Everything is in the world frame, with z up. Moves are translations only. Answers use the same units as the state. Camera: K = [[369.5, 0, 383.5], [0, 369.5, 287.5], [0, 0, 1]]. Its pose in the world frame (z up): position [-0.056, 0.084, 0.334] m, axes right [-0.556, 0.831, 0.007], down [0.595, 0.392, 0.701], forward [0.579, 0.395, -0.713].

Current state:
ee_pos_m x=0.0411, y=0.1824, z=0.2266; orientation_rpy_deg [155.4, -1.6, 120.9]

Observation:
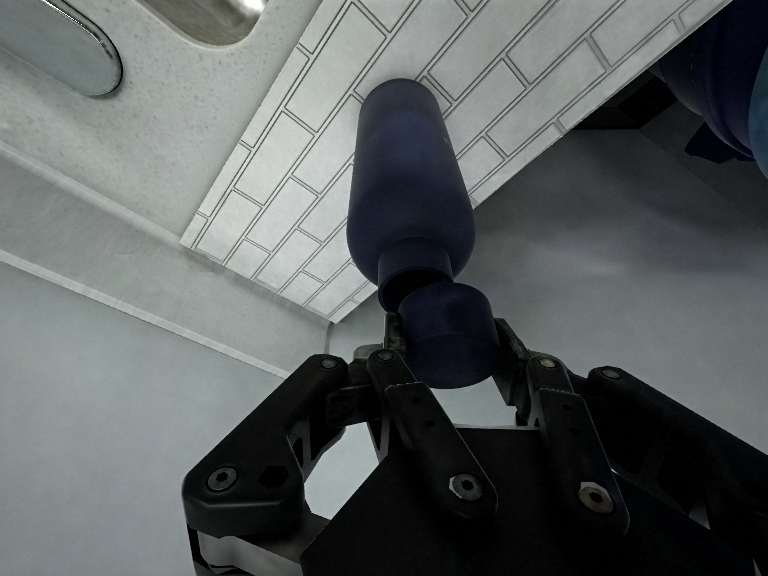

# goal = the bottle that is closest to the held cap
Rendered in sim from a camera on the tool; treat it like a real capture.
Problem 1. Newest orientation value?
[155.4, -1.6, 120.9]
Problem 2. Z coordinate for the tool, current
0.2266 m
